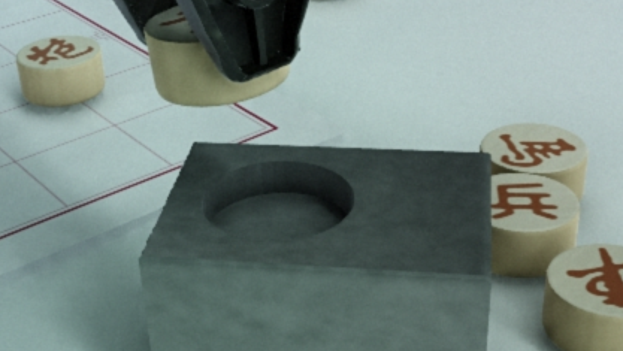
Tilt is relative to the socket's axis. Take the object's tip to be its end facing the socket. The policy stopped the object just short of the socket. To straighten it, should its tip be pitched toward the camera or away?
Its tip should be pitched away from the camera.
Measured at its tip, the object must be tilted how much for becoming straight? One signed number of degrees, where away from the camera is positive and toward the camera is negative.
+3°
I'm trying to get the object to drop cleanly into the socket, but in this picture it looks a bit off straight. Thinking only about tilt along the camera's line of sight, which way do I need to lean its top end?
Toward the camera
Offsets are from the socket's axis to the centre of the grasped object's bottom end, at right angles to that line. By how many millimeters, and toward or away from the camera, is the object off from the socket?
3.3 mm away from the camera.
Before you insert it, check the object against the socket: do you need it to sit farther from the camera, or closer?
Closer
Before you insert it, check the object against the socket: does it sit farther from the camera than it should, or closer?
Farther
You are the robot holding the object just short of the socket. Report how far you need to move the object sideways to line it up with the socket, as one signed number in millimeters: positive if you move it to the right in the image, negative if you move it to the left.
+8.6 mm
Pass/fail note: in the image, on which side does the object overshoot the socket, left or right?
Left
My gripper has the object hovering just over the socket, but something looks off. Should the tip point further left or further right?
Further left.
